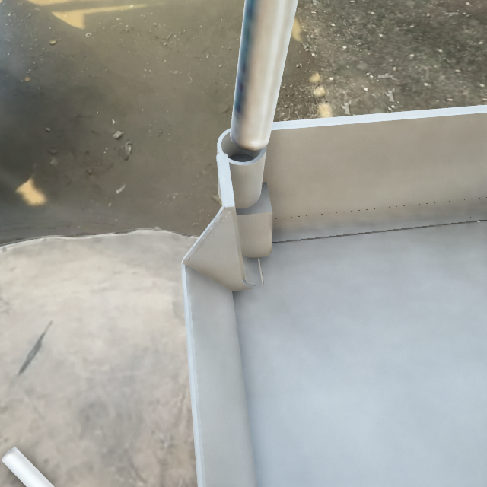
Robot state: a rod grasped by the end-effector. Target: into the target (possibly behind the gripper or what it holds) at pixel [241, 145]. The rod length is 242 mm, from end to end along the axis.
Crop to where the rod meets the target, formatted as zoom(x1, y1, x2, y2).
zoom(140, 0, 350, 210)
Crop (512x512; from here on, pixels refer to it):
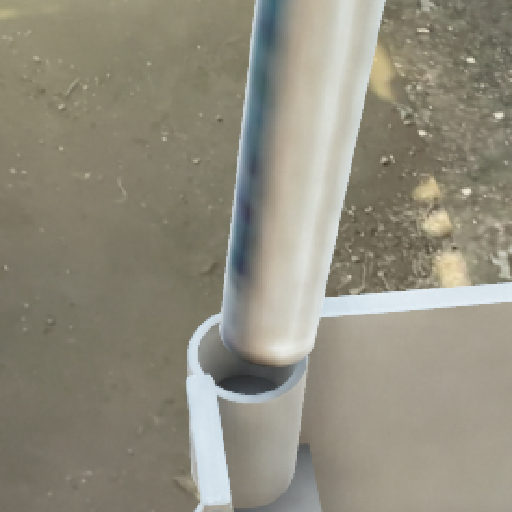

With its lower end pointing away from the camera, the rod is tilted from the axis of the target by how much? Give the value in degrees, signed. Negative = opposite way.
-10

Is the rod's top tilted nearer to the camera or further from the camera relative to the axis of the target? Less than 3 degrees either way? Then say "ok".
further

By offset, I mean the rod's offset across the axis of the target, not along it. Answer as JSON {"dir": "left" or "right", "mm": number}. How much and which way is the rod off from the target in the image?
{"dir": "right", "mm": 2.7}

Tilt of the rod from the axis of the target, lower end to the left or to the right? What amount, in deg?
left, 4 degrees

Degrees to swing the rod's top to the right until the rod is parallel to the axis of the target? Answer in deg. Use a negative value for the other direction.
-4

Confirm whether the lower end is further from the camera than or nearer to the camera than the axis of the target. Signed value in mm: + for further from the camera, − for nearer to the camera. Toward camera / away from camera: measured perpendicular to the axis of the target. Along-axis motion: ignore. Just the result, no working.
0.4

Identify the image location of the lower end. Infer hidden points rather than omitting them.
(267, 335)

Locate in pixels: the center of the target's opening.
(248, 353)

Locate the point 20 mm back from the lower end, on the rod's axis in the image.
(285, 218)

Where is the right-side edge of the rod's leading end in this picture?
(314, 340)

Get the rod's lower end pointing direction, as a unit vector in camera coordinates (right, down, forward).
[-0.11, 0.58, 0.81]

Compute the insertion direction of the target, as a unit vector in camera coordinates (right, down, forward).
[-0.03, 0.45, 0.89]

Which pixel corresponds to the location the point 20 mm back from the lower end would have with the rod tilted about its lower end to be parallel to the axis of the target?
(274, 234)
